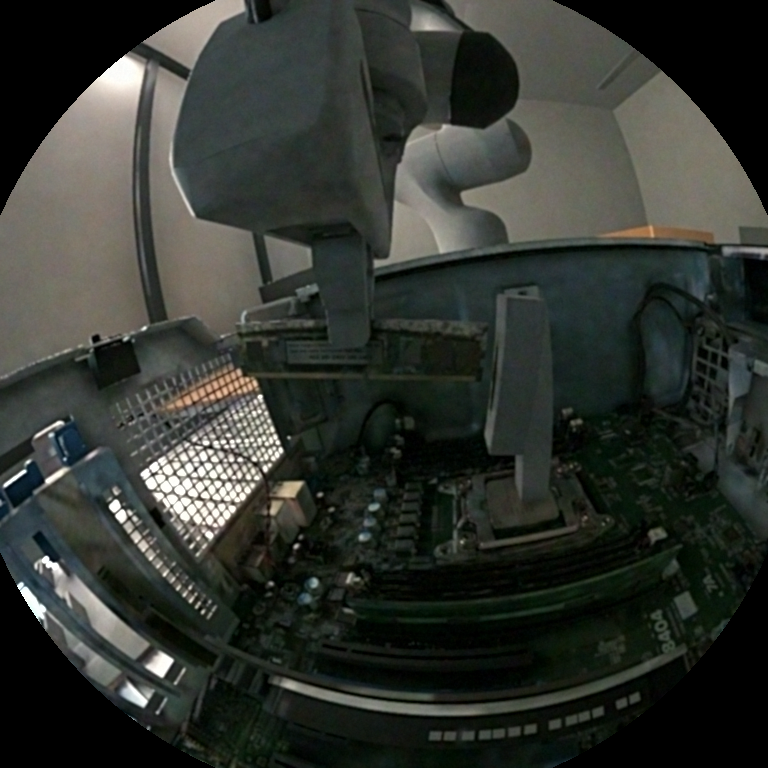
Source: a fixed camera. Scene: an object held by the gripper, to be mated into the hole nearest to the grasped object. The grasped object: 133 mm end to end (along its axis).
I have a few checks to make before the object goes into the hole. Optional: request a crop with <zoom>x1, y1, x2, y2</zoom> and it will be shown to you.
<zoom>280, 230, 550, 500</zoom>
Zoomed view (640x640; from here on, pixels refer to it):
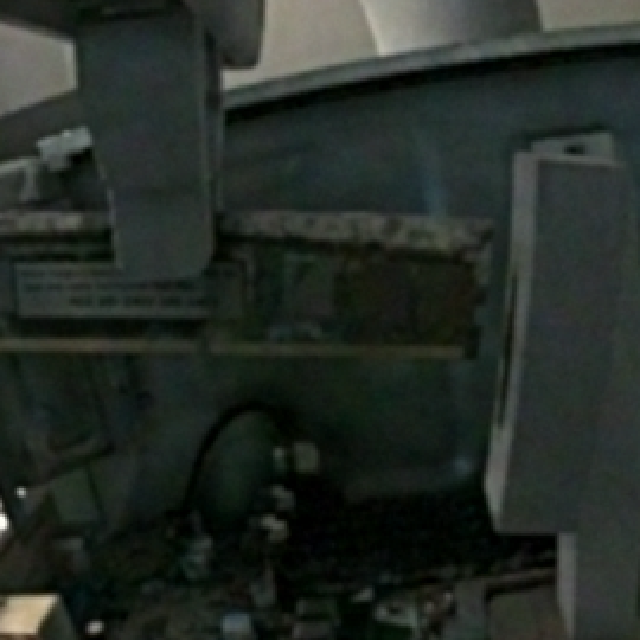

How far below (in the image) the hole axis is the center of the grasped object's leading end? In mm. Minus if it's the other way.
-13

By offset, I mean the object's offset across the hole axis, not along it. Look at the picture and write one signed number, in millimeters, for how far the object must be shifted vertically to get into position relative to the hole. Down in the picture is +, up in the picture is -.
+13 mm

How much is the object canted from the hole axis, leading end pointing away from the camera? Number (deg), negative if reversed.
+7

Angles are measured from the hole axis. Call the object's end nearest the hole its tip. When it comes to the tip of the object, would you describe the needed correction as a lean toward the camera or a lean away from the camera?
Toward

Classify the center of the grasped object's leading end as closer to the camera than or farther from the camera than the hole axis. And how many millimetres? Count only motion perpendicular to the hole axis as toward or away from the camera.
Can't tell exactly from this view: probably between 1 mm farther and 12 mm farther. I'd look again from closer, or from another side.
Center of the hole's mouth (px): (507, 355)
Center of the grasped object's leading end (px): (485, 291)
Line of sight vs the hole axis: 78°
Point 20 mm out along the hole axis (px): (414, 352)
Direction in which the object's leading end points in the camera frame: [1.00, 0.02, -0.05]
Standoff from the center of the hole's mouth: 4 mm
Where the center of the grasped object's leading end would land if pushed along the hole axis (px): (504, 292)
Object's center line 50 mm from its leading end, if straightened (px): (258, 286)
